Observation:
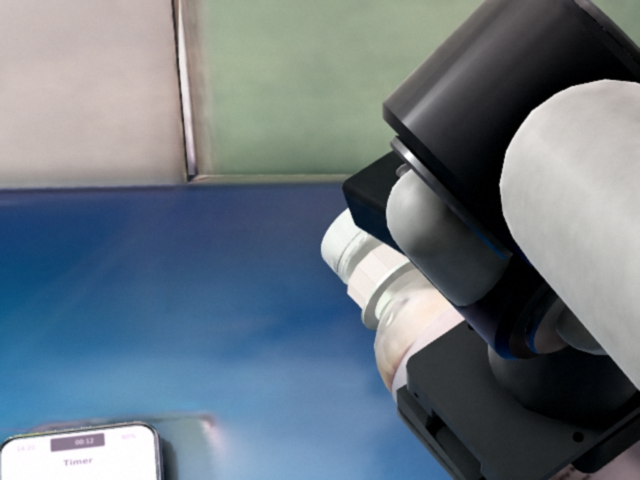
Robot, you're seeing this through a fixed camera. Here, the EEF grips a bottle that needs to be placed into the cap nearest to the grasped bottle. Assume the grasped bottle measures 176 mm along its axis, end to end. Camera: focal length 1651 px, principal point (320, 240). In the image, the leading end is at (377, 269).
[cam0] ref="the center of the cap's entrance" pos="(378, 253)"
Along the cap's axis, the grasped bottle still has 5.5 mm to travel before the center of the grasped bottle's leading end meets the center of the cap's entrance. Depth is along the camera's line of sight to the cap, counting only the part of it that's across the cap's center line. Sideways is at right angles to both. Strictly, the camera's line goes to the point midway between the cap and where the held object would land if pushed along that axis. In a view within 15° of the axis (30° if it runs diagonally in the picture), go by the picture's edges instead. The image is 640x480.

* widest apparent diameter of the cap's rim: 80 px
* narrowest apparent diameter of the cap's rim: 35 px
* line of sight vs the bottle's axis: 63°
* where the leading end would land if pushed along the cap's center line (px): (369, 261)
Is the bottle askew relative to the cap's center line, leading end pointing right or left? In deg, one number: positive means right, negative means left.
-2
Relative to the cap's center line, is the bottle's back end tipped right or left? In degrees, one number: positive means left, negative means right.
-2
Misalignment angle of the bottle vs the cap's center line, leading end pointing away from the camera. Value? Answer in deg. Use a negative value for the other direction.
1
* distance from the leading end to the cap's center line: 5.1 mm
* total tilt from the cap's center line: 2°
